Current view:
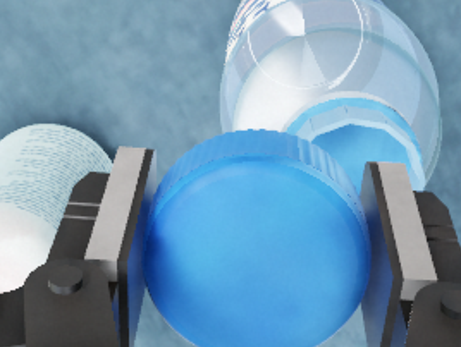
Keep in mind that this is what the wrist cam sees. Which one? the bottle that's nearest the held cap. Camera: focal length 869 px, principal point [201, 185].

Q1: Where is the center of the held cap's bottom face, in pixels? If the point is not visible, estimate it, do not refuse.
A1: [255, 230]
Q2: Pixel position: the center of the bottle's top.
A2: [353, 186]
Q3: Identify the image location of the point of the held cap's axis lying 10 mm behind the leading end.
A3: [255, 254]
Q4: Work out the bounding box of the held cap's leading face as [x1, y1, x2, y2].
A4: [148, 127, 364, 324]
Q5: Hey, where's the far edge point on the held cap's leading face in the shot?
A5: [276, 323]
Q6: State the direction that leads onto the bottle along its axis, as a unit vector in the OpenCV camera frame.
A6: [0.05, -0.34, 0.94]
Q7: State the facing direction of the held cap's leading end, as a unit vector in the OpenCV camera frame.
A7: [0.06, -0.36, 0.93]
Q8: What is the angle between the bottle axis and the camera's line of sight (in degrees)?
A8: 21°
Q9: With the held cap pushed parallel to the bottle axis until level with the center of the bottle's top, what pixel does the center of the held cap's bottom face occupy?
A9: [253, 149]
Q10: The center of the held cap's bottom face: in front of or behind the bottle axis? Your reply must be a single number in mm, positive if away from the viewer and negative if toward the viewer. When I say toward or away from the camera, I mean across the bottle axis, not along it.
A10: -14.1
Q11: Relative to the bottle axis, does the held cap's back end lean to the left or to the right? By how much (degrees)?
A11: Left, 1°
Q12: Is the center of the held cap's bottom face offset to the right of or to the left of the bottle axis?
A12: Left
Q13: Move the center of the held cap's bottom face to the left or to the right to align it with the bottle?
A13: Right
